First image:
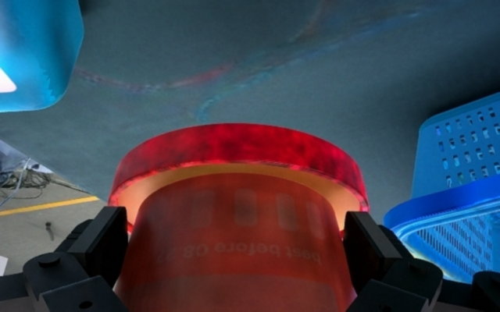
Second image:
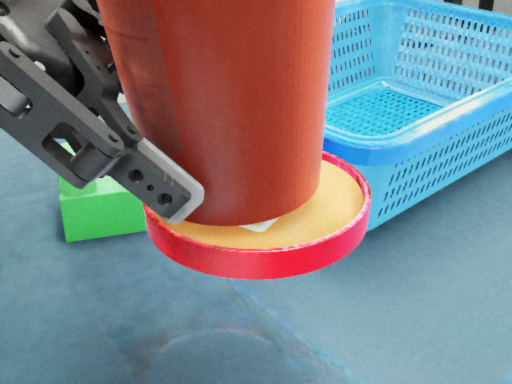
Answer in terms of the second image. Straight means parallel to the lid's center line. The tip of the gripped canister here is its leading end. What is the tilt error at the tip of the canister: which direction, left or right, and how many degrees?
Right, 4°
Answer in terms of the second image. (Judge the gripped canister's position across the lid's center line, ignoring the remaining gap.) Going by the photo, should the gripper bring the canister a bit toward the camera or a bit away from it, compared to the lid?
A bit away from the camera, 1.2 mm.
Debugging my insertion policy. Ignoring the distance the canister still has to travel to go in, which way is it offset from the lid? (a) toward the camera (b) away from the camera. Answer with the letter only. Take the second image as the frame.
a
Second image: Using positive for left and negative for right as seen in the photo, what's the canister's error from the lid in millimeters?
+9.9 mm
